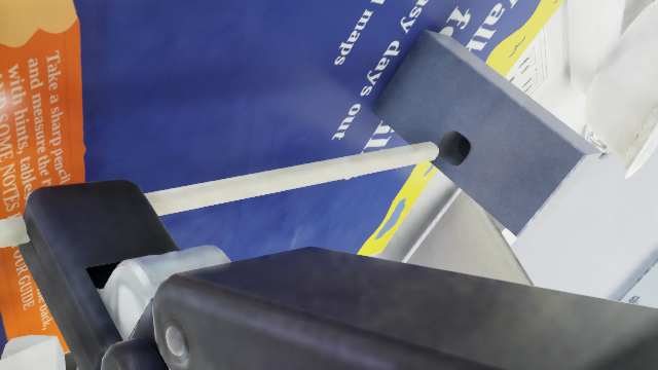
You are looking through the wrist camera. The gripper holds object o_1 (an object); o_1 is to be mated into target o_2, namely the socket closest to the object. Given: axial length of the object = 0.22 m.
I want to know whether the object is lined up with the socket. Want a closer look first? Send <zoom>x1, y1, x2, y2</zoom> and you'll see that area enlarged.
<zoom>370, 90, 500, 220</zoom>
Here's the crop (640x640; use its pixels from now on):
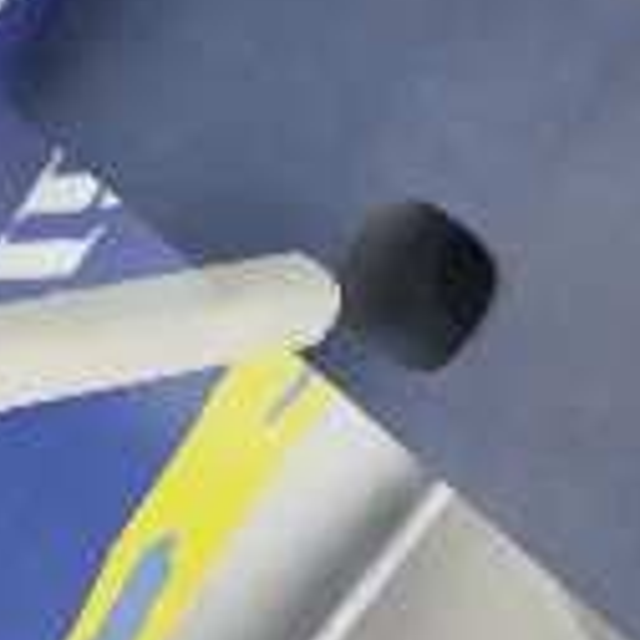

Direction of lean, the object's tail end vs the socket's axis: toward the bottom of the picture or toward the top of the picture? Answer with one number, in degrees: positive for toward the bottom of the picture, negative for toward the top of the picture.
+3.5

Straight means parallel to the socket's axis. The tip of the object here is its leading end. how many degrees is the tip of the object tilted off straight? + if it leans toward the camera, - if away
+9.9°

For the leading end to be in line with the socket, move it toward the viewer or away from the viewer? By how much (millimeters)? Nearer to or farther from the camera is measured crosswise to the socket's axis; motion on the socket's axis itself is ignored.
Toward, 4 mm

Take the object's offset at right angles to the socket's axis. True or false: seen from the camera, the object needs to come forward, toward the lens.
True
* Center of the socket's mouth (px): (414, 285)
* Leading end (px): (303, 298)
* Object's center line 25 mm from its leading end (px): (59, 345)
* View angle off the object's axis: 34.7°
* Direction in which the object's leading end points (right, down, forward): [0.67, -0.14, 0.73]
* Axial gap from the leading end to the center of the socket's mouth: 8 mm
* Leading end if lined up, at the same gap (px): (363, 289)
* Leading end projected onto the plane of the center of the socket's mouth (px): (355, 294)
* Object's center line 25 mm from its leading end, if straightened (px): (119, 314)
